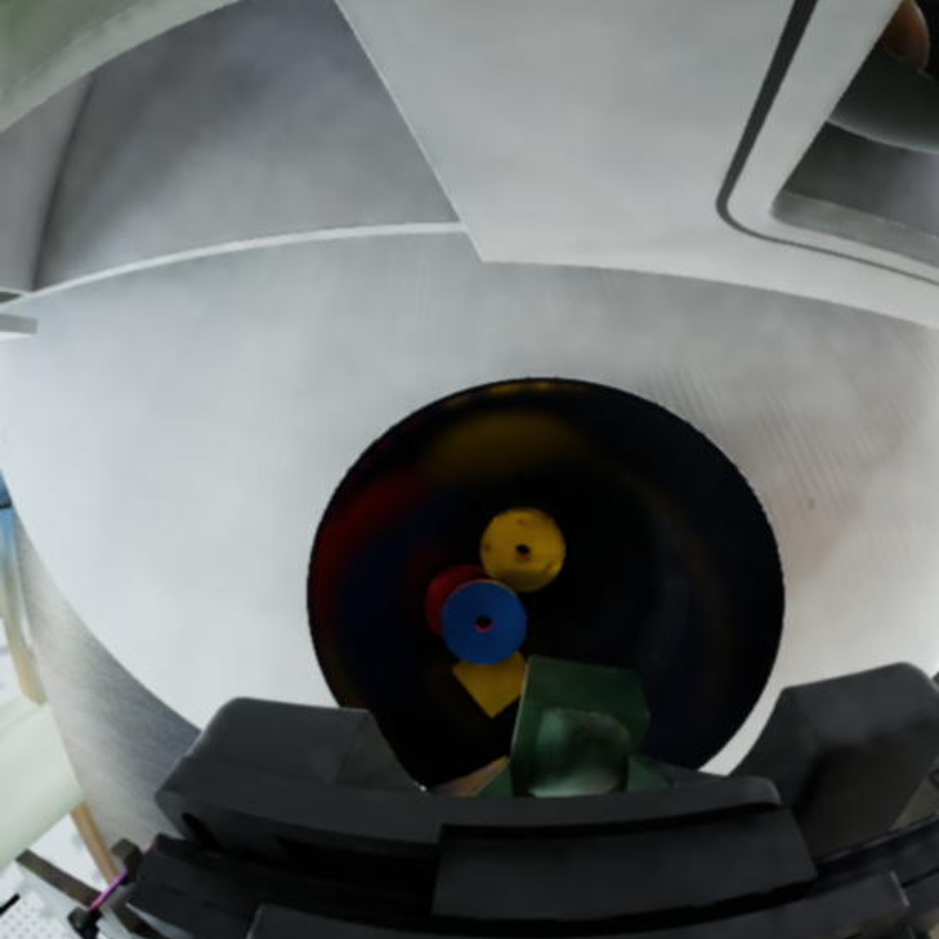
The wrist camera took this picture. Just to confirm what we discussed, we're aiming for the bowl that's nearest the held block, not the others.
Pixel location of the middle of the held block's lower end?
(572, 709)
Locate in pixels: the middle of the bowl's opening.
(541, 639)
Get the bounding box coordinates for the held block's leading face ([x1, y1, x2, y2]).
[512, 653, 637, 756]
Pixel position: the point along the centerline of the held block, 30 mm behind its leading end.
(573, 760)
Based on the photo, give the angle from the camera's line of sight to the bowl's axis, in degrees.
25°
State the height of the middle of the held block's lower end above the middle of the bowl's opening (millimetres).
3 mm
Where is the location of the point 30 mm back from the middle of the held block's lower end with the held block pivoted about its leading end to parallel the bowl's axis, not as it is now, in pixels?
(574, 761)
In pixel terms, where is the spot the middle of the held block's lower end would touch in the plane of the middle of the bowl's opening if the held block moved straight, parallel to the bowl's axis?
(572, 705)
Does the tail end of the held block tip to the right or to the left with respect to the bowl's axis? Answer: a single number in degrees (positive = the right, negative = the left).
0
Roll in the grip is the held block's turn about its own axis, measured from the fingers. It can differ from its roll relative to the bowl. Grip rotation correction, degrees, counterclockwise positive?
+13°
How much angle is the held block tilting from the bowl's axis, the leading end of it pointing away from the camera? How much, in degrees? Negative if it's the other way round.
+1
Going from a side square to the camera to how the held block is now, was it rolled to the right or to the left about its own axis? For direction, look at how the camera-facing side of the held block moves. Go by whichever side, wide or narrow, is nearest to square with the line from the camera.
Right
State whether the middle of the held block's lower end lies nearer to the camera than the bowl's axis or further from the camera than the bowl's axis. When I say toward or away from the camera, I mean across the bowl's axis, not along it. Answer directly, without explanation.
Further
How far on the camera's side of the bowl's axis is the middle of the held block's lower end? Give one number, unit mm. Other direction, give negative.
-26
